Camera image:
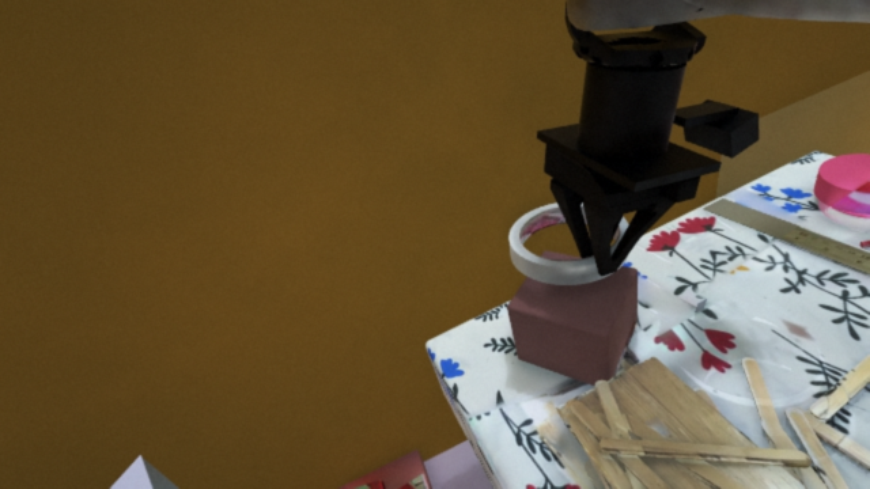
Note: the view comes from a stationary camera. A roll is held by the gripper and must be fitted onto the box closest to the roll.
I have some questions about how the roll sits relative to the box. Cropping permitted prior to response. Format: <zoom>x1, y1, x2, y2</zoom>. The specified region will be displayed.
<zoom>460, 130, 700, 370</zoom>
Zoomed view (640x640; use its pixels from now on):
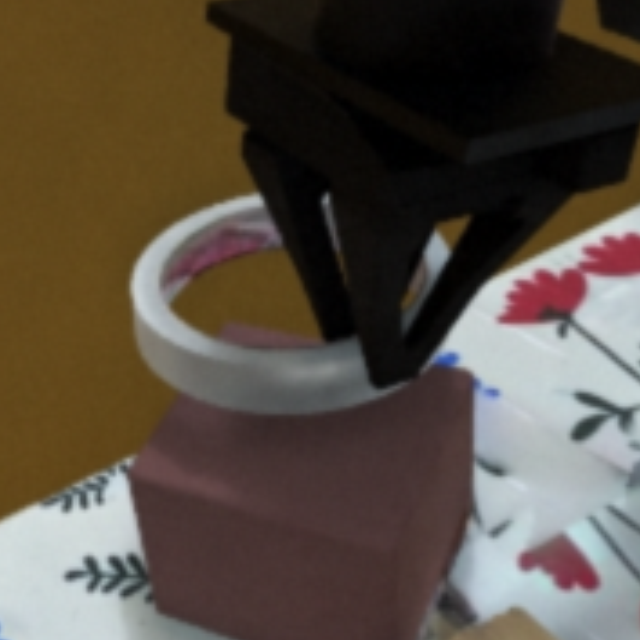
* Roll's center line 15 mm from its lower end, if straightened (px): [284, 279]
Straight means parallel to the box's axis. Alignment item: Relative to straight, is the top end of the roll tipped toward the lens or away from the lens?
The top end is tipped 3° away from the lens.
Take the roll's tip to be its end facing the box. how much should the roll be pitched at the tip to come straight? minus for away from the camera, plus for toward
-3°
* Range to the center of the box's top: 40.5 cm
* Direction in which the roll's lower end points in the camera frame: [0.17, 0.81, 0.57]
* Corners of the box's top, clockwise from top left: [225, 318], [474, 367], [391, 548], [123, 471]
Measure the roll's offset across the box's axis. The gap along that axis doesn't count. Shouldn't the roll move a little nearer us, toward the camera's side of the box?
Yes
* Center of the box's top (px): [299, 420]
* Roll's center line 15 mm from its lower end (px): [288, 277]
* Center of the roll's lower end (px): [288, 316]
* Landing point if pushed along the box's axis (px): [291, 347]
